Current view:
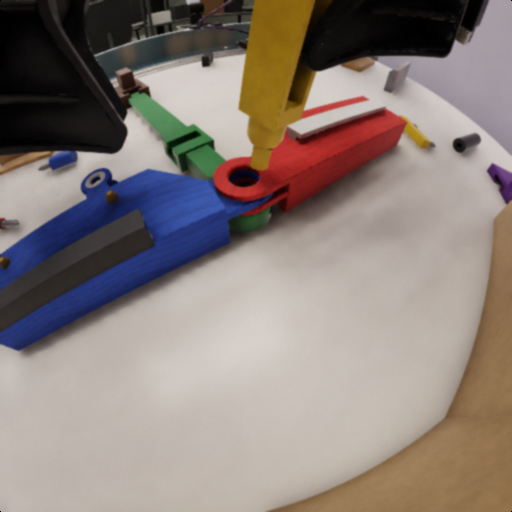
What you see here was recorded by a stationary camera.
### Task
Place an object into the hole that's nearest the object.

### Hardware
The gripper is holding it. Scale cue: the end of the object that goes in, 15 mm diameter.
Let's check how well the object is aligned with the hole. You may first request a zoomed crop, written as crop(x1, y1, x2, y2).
crop(210, 50, 360, 200)
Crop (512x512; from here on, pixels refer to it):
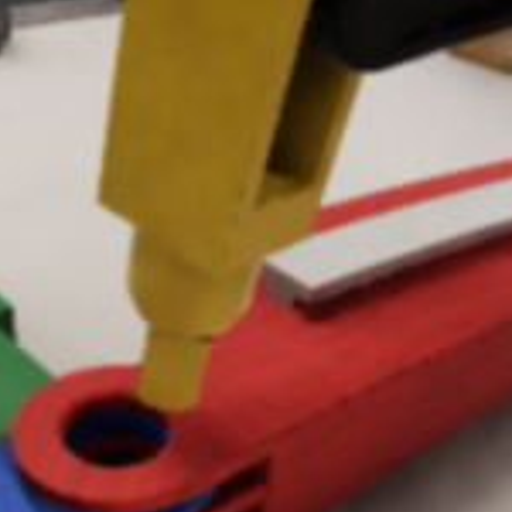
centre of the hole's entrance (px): (116,426)
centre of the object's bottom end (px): (166,384)
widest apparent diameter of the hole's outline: 114 px
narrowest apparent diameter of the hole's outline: 73 px
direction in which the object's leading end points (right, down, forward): [-0.15, 0.44, 0.89]
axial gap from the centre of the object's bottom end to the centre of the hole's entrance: 10.3 mm
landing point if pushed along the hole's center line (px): (165,432)
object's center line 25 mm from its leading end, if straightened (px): (171,248)
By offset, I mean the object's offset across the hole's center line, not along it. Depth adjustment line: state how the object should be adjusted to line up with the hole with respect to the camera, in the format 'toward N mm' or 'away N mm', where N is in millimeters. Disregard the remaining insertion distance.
away 1.4 mm
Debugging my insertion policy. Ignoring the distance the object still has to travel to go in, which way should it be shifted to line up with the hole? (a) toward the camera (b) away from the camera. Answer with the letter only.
b
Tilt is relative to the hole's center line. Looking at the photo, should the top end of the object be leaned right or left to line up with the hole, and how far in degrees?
Left, 7.4°
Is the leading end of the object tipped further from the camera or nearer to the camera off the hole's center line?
further
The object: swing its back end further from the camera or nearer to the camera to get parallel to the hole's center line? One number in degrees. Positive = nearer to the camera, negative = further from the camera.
-4.2
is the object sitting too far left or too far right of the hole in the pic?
too far right
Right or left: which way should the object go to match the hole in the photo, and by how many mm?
Left, 8.2 mm
